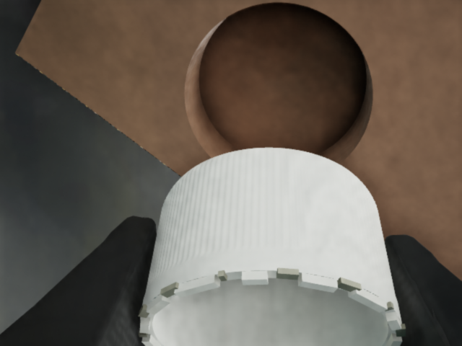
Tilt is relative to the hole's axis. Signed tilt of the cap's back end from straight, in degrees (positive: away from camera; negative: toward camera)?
+22°
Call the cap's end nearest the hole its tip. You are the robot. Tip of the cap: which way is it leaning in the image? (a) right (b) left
b
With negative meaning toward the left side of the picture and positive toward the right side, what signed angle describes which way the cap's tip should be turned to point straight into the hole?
+10°
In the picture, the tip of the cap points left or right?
left
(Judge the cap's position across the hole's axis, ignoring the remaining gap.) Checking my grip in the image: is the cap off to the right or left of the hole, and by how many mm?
Right, 3 mm
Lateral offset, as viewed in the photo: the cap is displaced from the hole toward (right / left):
Right
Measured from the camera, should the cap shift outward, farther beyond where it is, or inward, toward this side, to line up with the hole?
Inward
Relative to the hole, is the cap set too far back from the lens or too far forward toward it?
Too far back from the lens, 11 mm.
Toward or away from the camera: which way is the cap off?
Away from the camera
